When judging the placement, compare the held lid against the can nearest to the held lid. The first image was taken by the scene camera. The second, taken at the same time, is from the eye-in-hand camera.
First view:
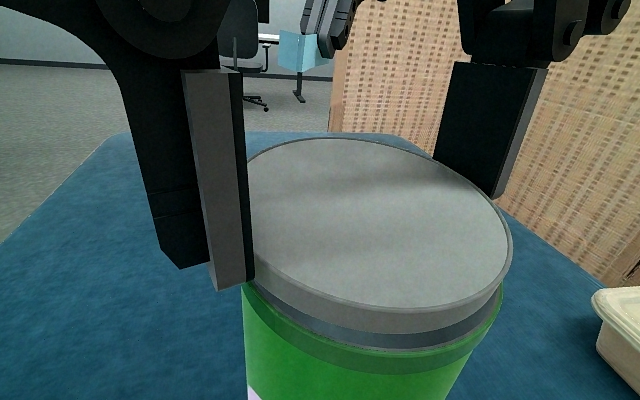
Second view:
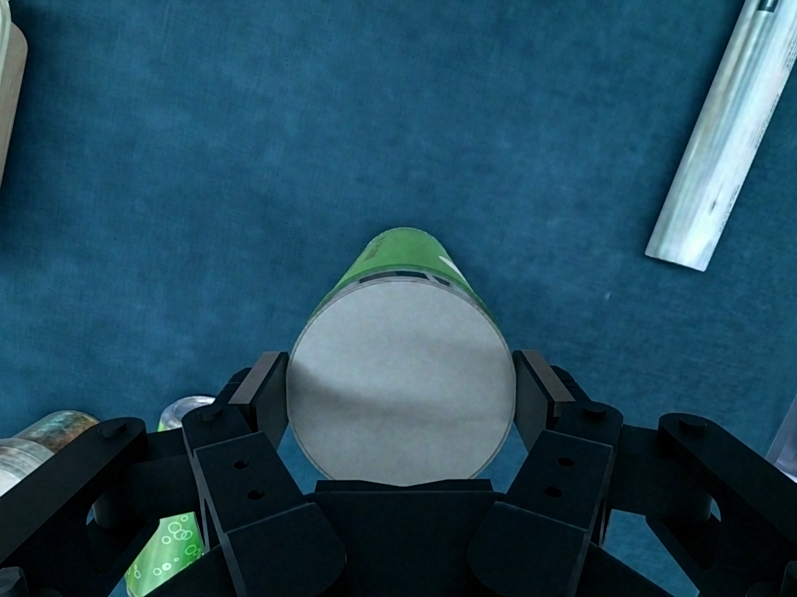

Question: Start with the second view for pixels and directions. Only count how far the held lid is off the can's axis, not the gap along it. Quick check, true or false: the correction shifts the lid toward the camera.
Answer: True
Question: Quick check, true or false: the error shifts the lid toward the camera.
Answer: False
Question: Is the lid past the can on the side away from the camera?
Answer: Yes
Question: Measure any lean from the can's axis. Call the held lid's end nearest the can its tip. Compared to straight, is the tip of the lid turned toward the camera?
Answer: No
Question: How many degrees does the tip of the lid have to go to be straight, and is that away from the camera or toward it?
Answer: 5°, toward the camera
